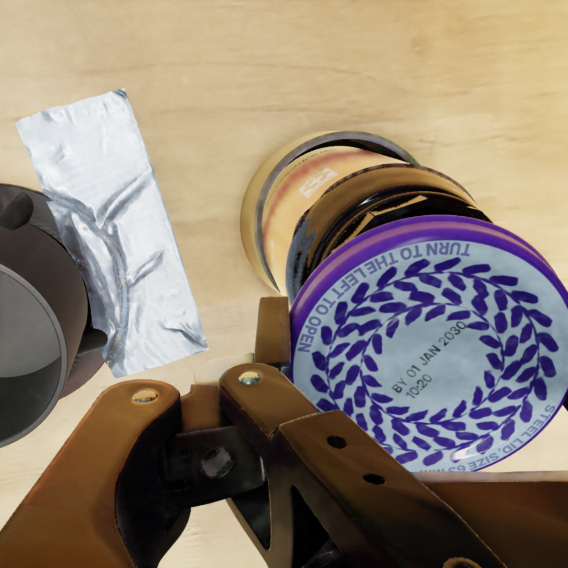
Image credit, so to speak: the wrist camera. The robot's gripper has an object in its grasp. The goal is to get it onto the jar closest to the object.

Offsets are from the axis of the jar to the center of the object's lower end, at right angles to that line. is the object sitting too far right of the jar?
no
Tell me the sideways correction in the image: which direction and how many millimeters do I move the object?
Right, 12.1 mm
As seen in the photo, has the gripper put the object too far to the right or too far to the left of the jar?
It has put it too far to the left.
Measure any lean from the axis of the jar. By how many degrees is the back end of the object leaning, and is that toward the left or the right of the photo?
7°, toward the left.
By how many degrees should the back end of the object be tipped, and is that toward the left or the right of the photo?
7°, toward the right.
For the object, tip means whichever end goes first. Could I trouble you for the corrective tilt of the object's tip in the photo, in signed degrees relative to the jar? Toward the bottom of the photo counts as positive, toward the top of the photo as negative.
+10°
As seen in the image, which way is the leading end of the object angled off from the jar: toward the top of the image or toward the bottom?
top
